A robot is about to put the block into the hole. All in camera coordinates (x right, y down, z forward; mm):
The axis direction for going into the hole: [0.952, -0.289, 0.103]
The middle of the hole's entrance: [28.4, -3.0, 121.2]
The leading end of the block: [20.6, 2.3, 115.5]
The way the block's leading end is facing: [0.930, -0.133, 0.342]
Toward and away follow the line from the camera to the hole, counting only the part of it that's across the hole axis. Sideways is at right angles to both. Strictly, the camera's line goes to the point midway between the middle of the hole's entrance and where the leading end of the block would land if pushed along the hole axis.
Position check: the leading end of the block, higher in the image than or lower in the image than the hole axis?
lower

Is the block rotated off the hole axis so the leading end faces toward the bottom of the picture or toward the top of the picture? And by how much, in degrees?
down, 7°

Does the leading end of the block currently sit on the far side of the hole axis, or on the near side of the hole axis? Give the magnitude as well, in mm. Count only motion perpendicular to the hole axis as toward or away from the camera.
near side, 5 mm

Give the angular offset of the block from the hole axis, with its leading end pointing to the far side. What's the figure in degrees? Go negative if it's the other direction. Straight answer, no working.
+15
